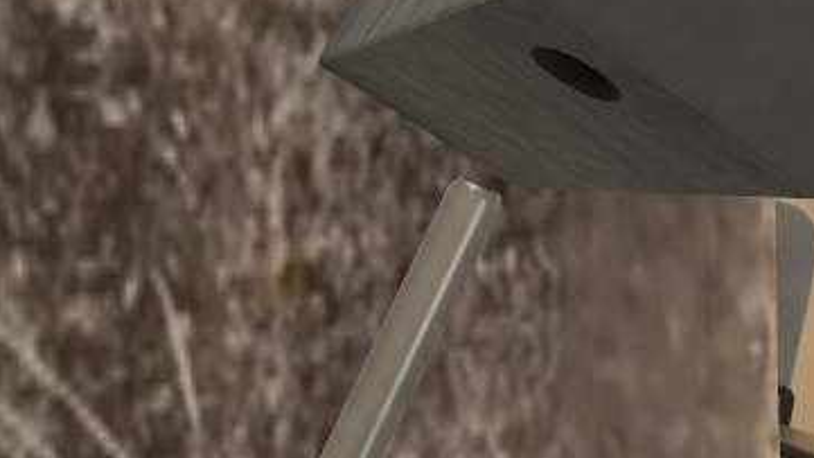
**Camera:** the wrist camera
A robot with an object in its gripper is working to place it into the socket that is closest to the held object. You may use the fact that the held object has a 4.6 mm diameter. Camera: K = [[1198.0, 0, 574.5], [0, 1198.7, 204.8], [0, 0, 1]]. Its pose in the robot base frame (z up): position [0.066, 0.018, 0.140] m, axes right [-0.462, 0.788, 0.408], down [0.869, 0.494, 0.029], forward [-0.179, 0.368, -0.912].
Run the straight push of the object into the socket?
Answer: Not yet. Tilt the object's back end 3 degrees to the left and 13 degrees nearer to the camera, pivoting on its leading end. Move the object 0.24 cm to the right and 0.28 cm nearer to the camera. Then push it straight in.
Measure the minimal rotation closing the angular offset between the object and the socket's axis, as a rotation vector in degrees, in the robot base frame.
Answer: [0, -11, -7]
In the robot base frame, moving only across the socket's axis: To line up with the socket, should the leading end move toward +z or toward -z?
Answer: +z
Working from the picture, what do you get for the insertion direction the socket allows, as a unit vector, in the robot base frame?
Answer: [-1.00, 0.00, 0.00]
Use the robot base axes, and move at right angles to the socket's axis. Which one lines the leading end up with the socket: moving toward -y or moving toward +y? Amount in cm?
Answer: +y, 0.14 cm
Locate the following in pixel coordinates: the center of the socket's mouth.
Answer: [575, 74]
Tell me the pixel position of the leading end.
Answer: [480, 185]
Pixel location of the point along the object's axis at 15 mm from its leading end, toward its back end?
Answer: [400, 353]
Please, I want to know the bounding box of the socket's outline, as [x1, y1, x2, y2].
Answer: [530, 46, 621, 101]
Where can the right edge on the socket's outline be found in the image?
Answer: [621, 100]
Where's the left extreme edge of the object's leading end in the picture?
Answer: [454, 173]
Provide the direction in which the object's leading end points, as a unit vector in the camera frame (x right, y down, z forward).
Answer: [0.43, -0.90, -0.05]
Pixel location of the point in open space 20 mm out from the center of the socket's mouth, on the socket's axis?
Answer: [454, 297]
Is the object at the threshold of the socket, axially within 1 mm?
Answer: No
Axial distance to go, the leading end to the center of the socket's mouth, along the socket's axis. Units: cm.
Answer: 1.10 cm
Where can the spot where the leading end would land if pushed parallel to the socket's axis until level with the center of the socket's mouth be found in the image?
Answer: [544, 68]
